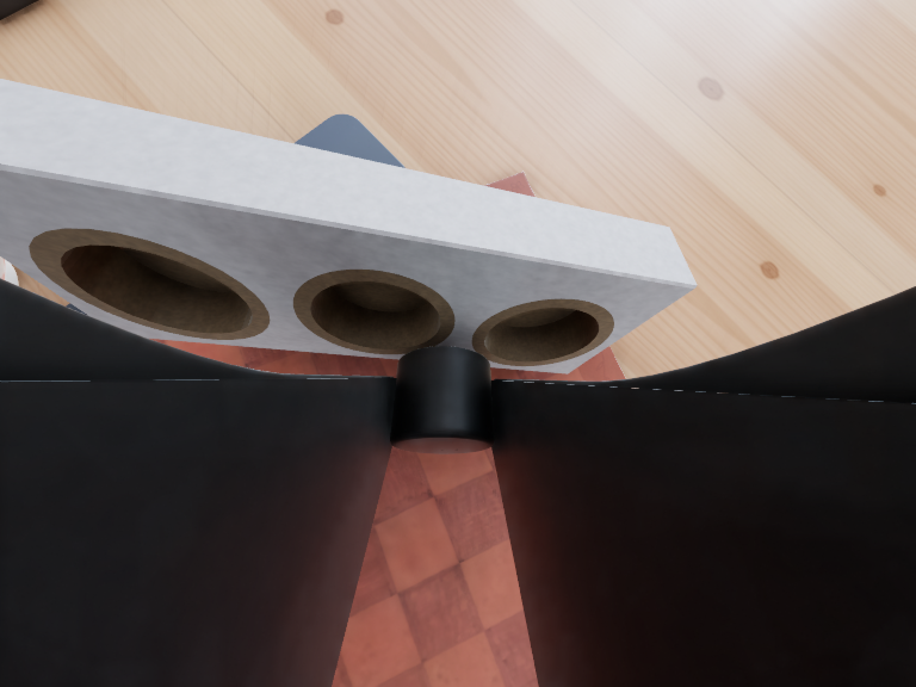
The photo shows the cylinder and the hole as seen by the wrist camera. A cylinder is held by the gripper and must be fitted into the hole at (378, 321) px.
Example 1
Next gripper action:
Move the cylinder 2.0 cm left and 1.3 cm closer to the camera. Then push it straight in.
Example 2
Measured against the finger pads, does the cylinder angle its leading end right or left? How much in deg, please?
0°
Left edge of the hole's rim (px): [312, 317]
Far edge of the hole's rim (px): [382, 349]
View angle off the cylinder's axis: 66°
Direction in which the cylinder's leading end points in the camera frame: [0.00, -0.88, 0.47]
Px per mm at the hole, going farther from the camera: 1.9
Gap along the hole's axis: 0.7 cm
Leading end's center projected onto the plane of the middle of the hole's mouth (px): [444, 346]
